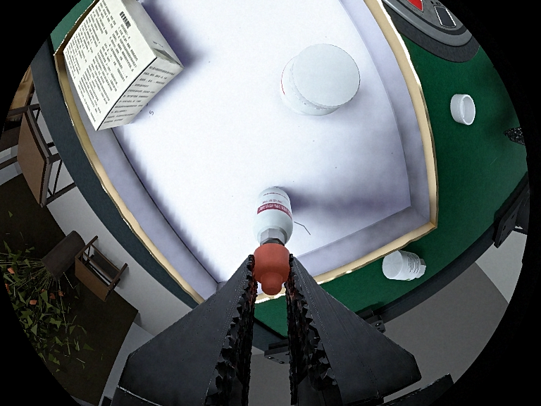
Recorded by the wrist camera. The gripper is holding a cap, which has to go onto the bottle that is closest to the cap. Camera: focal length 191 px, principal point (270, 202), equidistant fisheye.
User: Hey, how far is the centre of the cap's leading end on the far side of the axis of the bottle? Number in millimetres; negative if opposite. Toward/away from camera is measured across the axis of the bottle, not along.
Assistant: -2
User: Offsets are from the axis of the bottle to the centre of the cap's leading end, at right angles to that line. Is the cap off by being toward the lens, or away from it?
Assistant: Toward the lens, 2 mm.
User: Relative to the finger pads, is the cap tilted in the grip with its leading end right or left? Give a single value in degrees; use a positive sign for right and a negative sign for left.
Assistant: 0
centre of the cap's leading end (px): (271, 256)
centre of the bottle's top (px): (272, 247)
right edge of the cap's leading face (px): (290, 256)
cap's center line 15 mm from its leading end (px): (271, 280)
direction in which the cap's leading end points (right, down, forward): [0.01, -0.52, 0.85]
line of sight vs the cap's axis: 48°
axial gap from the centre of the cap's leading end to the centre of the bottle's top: 9 mm
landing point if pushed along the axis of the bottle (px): (271, 245)
